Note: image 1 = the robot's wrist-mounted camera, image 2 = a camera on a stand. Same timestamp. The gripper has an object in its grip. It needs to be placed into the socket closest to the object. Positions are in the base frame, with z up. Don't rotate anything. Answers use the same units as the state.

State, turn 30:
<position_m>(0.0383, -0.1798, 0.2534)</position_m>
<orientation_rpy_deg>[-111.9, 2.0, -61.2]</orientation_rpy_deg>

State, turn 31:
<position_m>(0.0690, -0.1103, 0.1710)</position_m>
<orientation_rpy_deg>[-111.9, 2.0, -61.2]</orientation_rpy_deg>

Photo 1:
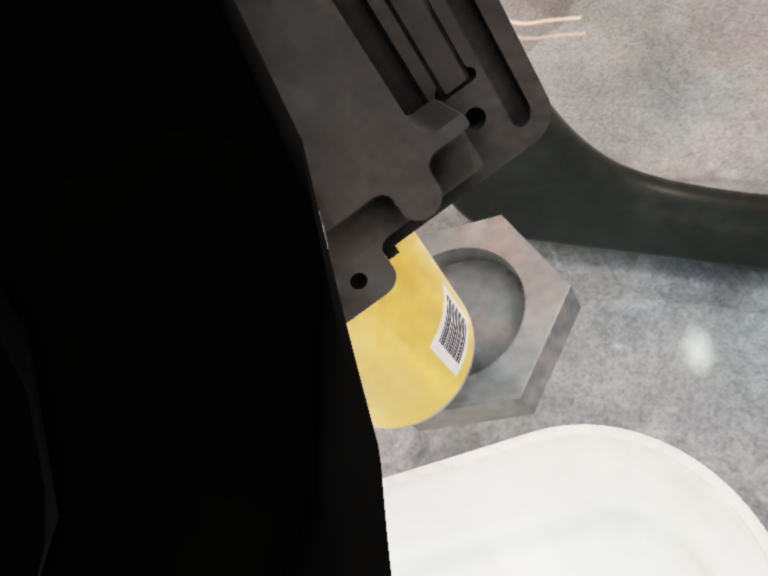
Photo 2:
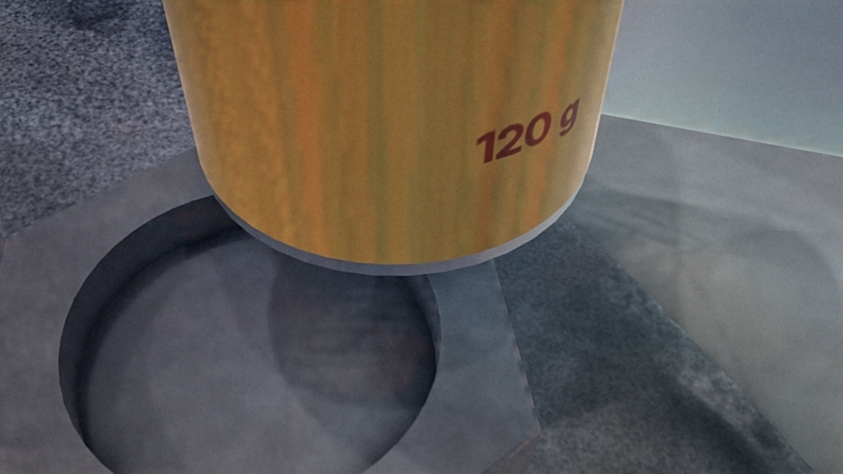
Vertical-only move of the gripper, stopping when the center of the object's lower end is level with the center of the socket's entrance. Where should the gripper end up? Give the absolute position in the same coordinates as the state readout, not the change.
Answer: (0.0690, -0.1103, 0.1424)

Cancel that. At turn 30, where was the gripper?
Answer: (0.0383, -0.1798, 0.2534)

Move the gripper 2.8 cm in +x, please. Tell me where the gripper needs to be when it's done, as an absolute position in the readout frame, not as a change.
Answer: (0.0970, -0.1103, 0.1710)

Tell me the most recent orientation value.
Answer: [-111.9, 2.0, -61.2]
